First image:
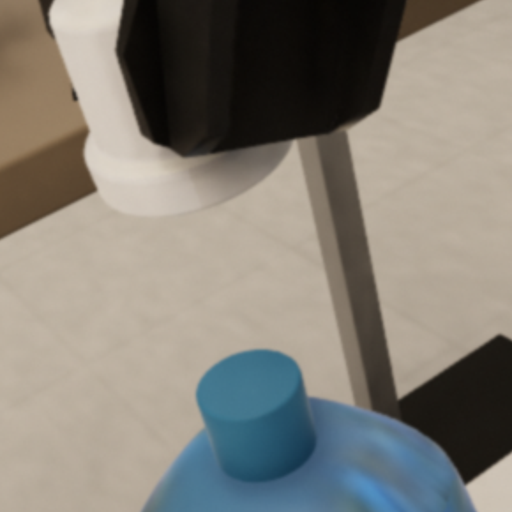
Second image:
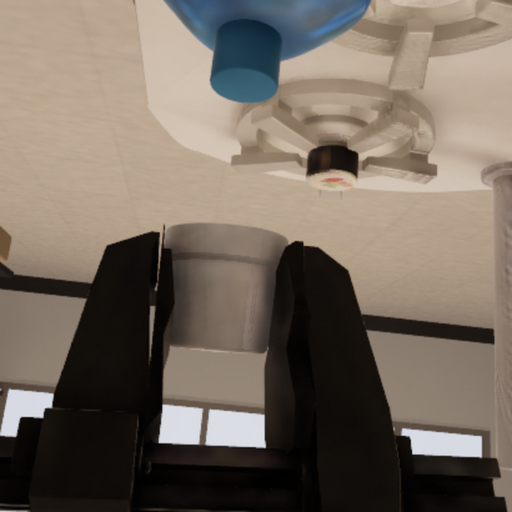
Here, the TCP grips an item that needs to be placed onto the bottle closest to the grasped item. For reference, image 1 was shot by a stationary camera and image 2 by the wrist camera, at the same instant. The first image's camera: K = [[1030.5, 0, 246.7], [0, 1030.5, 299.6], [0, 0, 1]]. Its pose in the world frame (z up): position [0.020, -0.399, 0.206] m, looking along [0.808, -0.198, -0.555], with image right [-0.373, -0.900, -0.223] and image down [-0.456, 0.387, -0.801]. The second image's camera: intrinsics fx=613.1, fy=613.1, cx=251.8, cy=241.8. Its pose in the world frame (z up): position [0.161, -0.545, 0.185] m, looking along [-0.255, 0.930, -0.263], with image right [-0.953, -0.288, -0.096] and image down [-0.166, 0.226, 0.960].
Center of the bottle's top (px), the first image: (247, 381)
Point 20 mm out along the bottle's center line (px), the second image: (234, 169)
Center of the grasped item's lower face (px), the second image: (227, 235)
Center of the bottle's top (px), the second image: (243, 87)
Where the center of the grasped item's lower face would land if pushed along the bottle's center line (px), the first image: (258, 375)

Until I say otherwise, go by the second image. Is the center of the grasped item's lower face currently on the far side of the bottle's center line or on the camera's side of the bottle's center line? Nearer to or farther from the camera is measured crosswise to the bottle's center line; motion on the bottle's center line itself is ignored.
Camera's side

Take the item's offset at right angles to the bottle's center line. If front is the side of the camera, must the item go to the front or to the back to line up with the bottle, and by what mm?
To the back, 1.9 mm.
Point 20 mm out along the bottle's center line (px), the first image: (213, 266)

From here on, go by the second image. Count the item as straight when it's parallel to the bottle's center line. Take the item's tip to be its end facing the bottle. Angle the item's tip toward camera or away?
away

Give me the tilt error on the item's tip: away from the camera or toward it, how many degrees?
Toward the camera, 5°
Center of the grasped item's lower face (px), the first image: (196, 157)
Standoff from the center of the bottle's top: 0.0354 m

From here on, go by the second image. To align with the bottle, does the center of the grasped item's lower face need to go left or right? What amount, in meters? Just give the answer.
Left, 0.0001 m

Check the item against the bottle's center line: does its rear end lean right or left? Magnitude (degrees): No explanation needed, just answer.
Right, 1°
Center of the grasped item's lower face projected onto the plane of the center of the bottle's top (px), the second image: (244, 83)

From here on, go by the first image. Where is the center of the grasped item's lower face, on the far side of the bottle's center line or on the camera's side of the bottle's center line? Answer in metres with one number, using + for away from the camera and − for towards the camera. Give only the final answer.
0.0008
